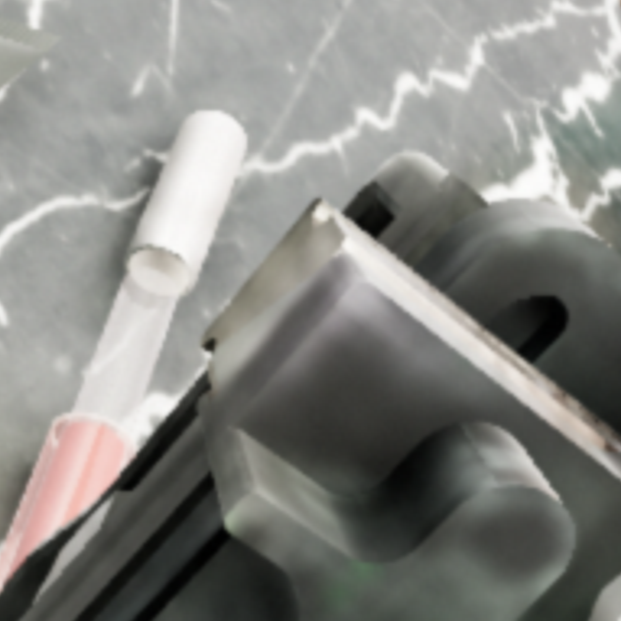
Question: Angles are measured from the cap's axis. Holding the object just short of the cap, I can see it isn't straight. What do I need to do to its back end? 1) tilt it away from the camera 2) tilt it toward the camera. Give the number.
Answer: 1
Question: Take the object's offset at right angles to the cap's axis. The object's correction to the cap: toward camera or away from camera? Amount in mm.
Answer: Away from camera, 2.5 mm.
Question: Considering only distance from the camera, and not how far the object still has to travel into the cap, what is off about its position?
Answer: It is too close to the camera
